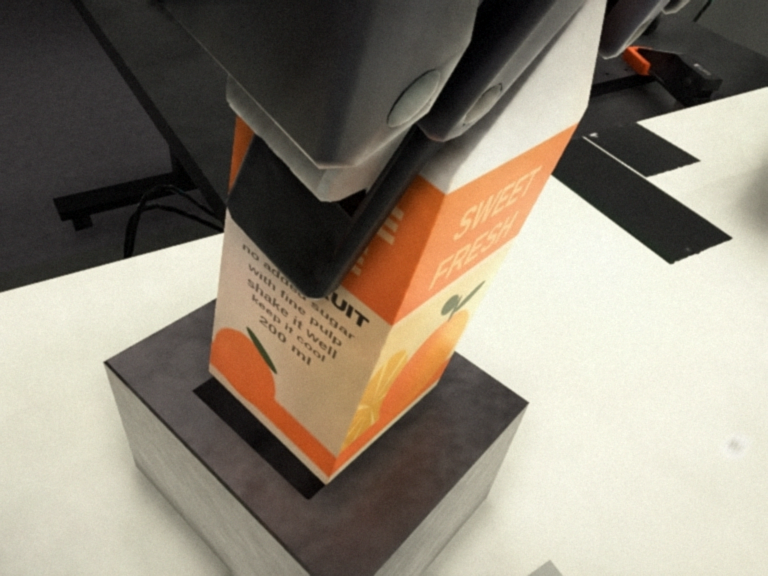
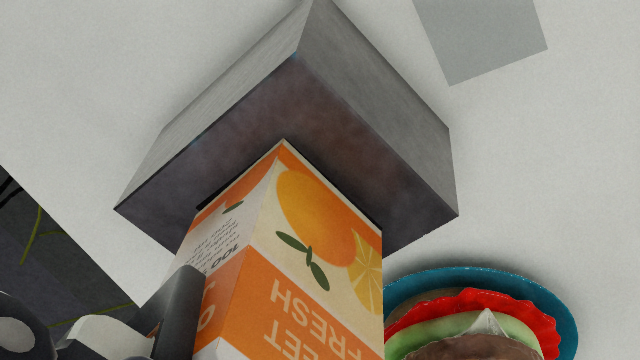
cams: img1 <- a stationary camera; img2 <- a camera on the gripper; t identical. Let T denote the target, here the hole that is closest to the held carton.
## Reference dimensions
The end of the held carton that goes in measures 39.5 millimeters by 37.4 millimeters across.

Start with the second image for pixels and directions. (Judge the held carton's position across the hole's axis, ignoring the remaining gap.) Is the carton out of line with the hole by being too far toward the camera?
Yes
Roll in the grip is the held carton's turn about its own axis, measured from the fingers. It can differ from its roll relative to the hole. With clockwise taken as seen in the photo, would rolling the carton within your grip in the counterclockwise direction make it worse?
No
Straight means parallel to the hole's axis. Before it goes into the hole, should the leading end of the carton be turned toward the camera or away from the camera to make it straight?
toward
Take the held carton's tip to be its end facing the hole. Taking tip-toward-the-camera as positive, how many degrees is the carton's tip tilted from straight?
-8 degrees
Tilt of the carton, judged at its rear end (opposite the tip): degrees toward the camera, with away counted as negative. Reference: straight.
8°
